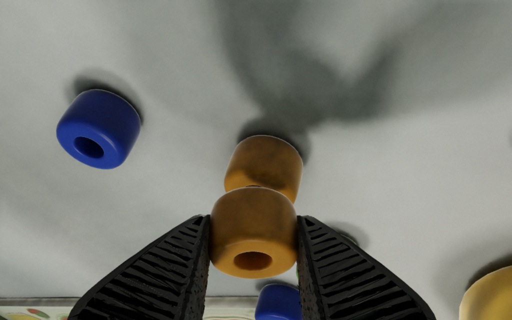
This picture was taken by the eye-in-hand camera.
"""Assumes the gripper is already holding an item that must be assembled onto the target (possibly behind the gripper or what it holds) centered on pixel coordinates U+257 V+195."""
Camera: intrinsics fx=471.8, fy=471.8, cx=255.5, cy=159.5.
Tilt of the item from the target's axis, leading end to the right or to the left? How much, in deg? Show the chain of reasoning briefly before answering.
Leading end at (253,208)
10 mm back along its center line: (253,235)
If it were straight, that would be at (246,234)
The difference has a component of 7.4 px to the right
At about 3.2 px/mm, that's 7.4 / 3.2 = 2.3 mm
Its back end leans asin(2.3 / 10) = 13° that way, so its leading end points to the left
Answer: 13 degrees left
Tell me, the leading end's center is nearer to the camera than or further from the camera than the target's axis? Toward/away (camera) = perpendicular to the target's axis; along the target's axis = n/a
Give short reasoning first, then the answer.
Leading end at (253,208), target at (257,195)
Gap along the axis ≈ 13.6 mm
Pushed straight on, it lands at (263,176)
Its miss has a component of 20.1 px nearer to the camera
Scale that way ≈ 1.65 px/mm
Offset = 20.1 / 1.65 = 12.2 mm
Answer: Nearer
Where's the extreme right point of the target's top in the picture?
(292,206)
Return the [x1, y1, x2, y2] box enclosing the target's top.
[223, 172, 292, 216]
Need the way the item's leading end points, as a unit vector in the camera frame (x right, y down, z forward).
[0.01, -0.77, 0.64]
